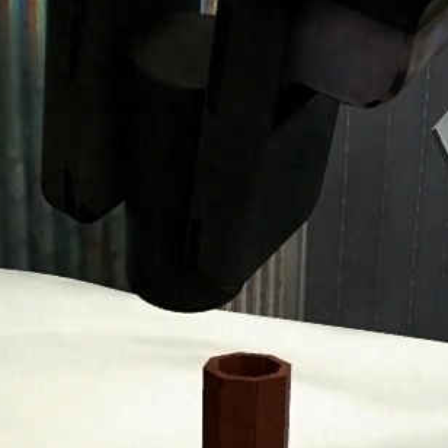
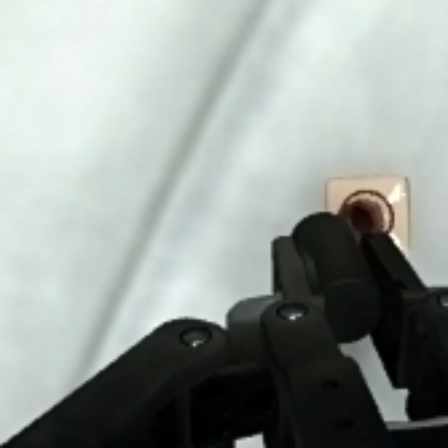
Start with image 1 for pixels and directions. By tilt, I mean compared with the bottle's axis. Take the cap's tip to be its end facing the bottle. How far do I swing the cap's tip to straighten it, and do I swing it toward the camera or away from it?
29°, toward the camera

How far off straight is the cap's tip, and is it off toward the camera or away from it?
29°, away from the camera

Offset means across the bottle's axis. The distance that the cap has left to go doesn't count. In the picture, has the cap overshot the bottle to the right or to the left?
It has overshot to the left.

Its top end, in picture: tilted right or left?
right

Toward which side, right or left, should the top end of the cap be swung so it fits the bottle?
left

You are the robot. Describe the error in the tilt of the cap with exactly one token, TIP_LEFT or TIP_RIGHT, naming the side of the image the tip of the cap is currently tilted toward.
TIP_LEFT
